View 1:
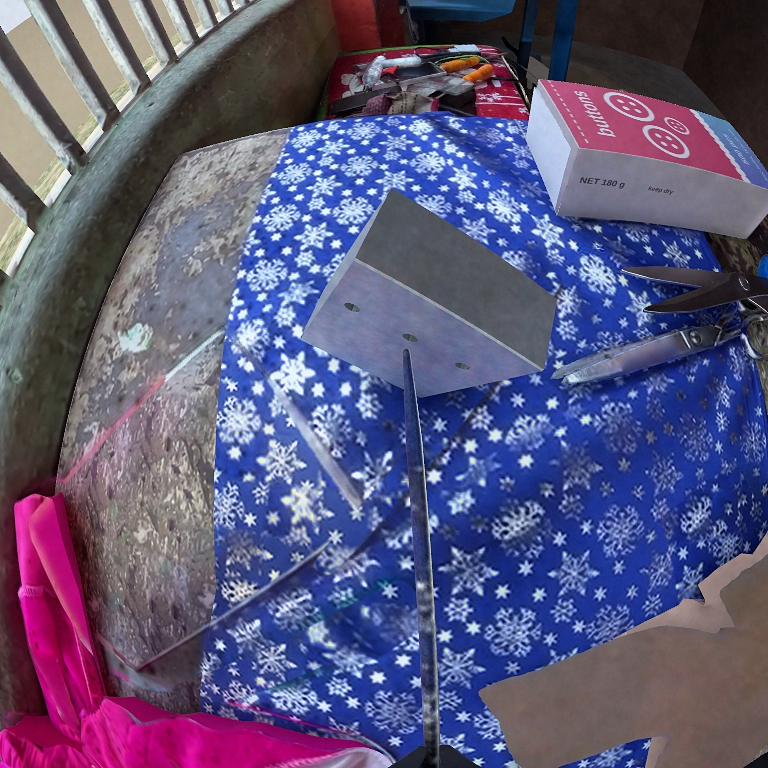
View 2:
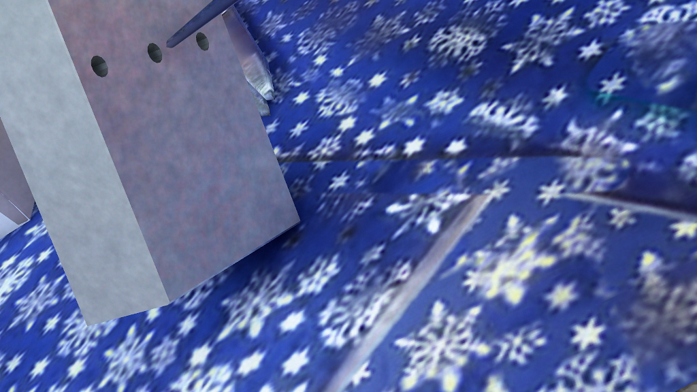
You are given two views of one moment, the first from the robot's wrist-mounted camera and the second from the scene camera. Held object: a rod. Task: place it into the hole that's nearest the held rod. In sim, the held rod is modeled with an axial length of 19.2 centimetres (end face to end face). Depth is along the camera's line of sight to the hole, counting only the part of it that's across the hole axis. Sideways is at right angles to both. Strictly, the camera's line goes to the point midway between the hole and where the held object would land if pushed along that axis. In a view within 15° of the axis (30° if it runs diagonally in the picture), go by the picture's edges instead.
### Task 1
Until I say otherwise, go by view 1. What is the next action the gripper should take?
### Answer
Tilt the rod's tail end 22.2° left and 10.2° to the far side, pivoting on its leading end. Then guide it straight in.
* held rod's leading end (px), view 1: [406, 348]
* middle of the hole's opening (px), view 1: [410, 337]
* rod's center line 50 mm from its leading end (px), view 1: [419, 510]
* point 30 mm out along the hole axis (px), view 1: [377, 425]
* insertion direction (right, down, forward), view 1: [0.34, -0.90, 0.26]
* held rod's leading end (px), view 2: [166, 47]
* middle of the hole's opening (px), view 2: [154, 53]
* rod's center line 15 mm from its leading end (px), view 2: [213, 9]
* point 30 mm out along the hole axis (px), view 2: [250, 11]
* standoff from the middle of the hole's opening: 4.0 mm
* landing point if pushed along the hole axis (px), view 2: [154, 52]
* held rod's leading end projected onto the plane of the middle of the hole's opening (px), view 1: [410, 337]
